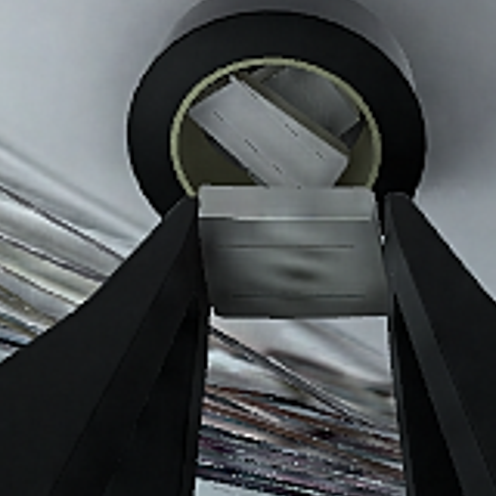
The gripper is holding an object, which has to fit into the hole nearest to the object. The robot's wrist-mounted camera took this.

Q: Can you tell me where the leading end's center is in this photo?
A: [297, 236]
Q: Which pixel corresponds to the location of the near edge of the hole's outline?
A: [282, 64]
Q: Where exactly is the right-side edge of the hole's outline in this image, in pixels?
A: [374, 161]
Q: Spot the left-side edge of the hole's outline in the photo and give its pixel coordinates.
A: [176, 143]
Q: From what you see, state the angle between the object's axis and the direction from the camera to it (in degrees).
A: 39 deg
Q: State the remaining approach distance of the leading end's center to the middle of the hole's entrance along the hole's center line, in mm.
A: 26.4 mm
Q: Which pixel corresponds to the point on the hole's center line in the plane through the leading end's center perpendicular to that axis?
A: [265, 237]
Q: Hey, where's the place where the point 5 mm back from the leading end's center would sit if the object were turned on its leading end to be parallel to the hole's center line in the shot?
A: [296, 256]
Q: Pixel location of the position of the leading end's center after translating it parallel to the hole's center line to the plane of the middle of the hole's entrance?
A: [301, 154]
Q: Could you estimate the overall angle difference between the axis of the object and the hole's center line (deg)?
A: 2 deg
